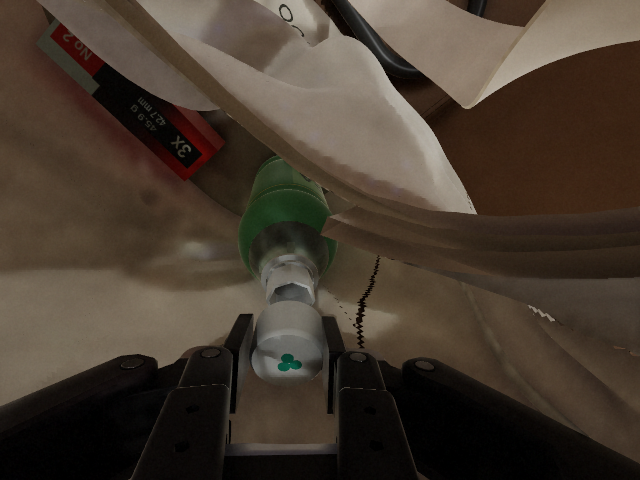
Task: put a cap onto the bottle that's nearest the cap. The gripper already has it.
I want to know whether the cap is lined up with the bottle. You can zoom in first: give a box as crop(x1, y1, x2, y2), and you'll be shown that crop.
crop(220, 250, 360, 390)
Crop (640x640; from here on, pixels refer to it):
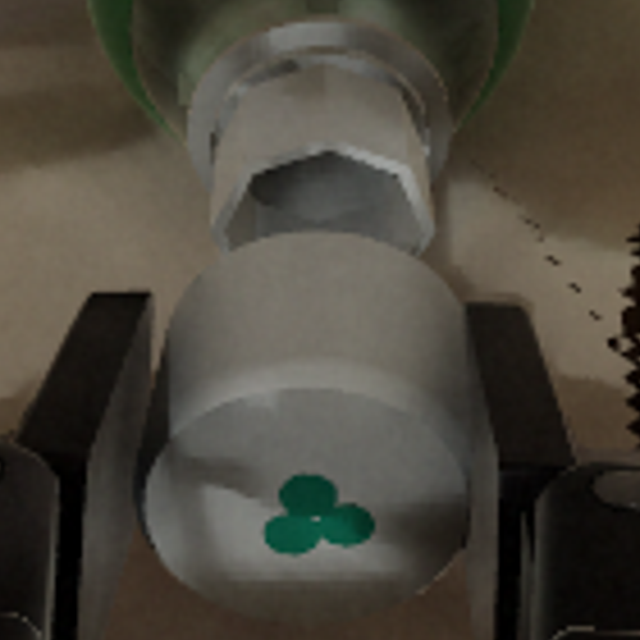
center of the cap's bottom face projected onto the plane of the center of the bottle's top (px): x=317, y=230
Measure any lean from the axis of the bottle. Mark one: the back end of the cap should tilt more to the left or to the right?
right
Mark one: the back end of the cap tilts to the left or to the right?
left
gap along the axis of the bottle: 19.3 mm
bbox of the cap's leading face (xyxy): [165, 231, 473, 471]
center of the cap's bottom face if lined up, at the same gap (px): x=326, y=358
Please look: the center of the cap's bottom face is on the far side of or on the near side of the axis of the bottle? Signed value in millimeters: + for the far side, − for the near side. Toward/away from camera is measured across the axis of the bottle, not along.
-0.3
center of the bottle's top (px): x=323, y=232
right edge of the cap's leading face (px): x=473, y=356
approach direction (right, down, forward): [-0.10, -0.46, 0.88]
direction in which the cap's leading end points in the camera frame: [-0.03, -0.42, 0.90]
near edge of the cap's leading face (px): x=317, y=230
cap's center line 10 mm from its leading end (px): x=313, y=433
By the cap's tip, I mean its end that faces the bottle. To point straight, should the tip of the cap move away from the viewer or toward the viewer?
toward
